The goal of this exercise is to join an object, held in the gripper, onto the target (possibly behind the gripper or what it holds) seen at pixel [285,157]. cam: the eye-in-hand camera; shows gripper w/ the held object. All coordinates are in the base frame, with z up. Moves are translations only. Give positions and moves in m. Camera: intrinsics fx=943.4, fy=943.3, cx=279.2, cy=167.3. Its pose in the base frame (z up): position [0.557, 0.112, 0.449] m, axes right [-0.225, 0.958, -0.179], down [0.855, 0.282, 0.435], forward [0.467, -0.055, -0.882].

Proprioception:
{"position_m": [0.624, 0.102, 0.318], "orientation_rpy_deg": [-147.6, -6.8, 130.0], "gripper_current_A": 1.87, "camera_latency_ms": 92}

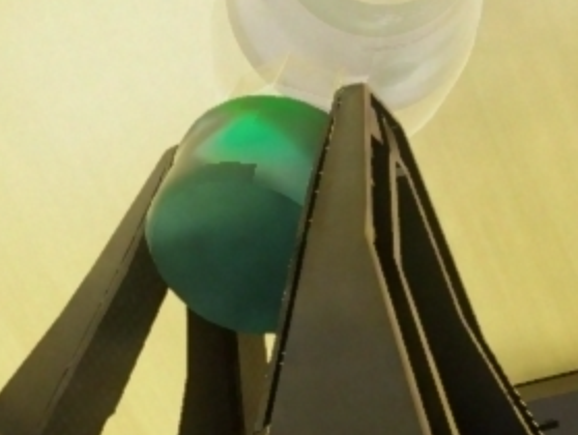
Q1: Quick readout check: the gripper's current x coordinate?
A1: 0.624 m

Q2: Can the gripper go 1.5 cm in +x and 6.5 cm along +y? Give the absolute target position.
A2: [0.639, 0.167, 0.318]

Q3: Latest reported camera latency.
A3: 92 ms
